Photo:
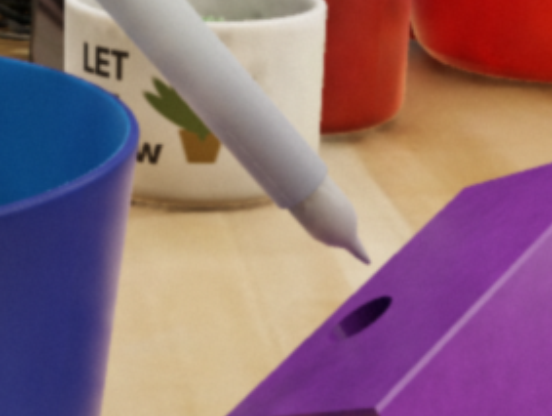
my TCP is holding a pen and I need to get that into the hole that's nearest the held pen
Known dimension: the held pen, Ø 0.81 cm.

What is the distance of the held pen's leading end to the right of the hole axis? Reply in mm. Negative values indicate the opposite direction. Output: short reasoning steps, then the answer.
Leading end at (368, 263), hole at (360, 318)
Gap along the axis ≈ 6.9 mm
Pushed straight in, it lands at (397, 306)
Its miss has a component of 38.4 px to the right
Scale that way ≈ 7.64 px/mm
Offset = 38.4 / 7.64 = 5.0 mm
Final answer: 5.0
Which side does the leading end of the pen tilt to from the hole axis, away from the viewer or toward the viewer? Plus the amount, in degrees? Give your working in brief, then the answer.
If it were straight, the pen would be seen about 75° from end-on
It's seen about 65° from end-on
Its tail end leans 75 - 65 = 10° toward the viewer, so its leading end points away from the viewer
Final answer: 10° away
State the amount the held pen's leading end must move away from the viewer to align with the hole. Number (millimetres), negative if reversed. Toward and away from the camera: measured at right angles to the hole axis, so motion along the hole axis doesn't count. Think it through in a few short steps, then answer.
Leading end at (368, 263), hole at (360, 318)
Gap along the axis ≈ 6.9 mm
Pushed straight in, it lands at (397, 306)
Its miss has a component of 10.6 px toward the viewer
Scale that way ≈ 2.16 px/mm
Offset = 10.6 / 2.16 = 4.9 mm
Final answer: 4.9
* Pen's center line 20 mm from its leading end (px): (272, 152)
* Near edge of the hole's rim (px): (365, 328)
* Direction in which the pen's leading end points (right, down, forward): [0.63, 0.71, 0.33]
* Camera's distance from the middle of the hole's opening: 19.6 cm
